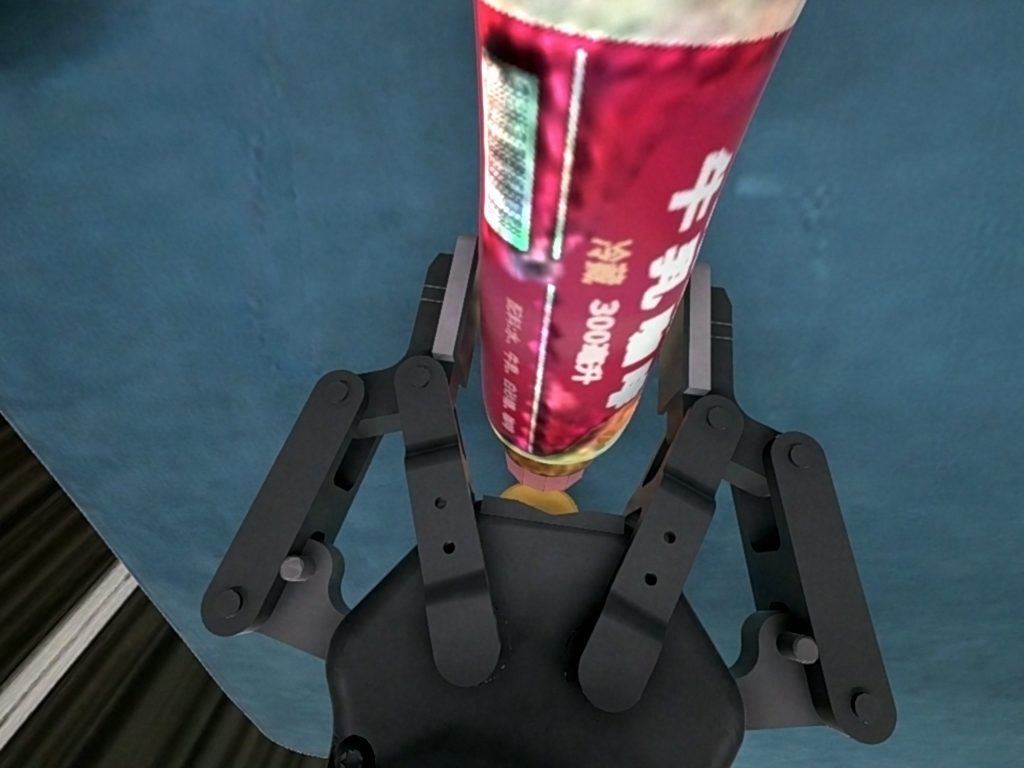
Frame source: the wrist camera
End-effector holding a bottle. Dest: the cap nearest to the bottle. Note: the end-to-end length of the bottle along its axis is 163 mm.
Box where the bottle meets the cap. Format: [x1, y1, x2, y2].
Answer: [240, 120, 700, 580]
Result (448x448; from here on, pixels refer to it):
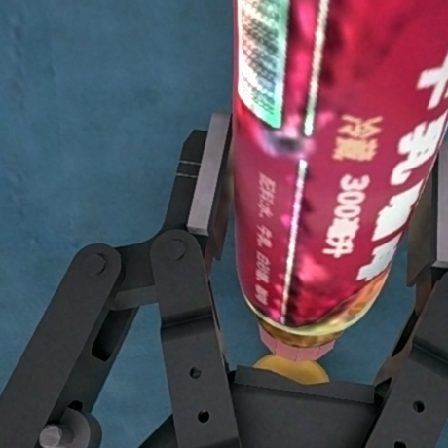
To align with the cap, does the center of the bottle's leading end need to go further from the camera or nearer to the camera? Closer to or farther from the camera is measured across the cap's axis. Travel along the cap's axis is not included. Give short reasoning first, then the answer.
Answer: Leading end at (297, 326), cap at (289, 382)
Gap along the axis ≈ 37.5 mm
Pushed straight in, it lands at (289, 387)
Its miss has a component of 5.8 px nearer to the camera
Scale that way ≈ 1.71 px/mm
Offset = 5.8 / 1.71 = 3.4 mm
Final answer: Further
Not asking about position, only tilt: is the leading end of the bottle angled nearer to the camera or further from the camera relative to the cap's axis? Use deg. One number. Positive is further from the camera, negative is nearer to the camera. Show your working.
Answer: Leading end at (297, 326)
50 mm back along its center line: (312, 246)
If it were straight, that would be at (313, 221)
The difference has a component of 20.1 px nearer to the camera
At about 1.54 px/mm, that's 20.1 / 1.54 = 13.1 mm
Its back end leans asin(13.1 / 50) = 15° that way, so its leading end points further from the camera
Final answer: +15
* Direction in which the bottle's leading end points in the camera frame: [-0.05, 0.64, 0.77]
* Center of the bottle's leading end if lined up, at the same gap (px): (298, 321)
